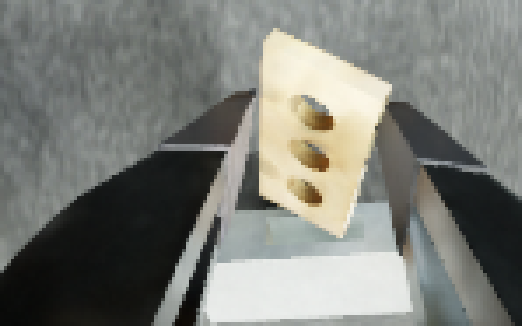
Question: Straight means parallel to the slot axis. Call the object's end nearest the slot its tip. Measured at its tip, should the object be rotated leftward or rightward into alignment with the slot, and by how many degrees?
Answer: Rightward, 10°
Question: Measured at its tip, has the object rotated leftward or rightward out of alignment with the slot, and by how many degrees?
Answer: Leftward, 10°
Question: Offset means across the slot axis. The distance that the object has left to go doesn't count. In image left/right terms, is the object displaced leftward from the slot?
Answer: Yes
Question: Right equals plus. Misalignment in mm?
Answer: -2.1 mm
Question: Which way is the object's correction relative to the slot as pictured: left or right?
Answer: Right
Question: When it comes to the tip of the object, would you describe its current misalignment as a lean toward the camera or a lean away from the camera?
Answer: Away
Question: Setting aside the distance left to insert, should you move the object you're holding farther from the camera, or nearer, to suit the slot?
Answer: Farther
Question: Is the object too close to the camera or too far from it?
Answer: Too close
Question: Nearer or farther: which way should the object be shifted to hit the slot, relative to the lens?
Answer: Farther
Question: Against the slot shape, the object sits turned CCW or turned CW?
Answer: CW
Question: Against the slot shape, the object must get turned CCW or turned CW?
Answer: CCW
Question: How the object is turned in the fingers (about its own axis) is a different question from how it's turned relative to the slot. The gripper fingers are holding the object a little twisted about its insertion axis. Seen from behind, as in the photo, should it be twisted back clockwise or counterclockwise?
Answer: Counterclockwise
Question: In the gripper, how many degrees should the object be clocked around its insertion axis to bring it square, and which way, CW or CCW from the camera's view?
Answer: 25° CCW
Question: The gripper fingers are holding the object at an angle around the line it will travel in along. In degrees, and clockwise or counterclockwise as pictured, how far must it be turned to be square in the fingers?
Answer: 25 degrees, counterclockwise
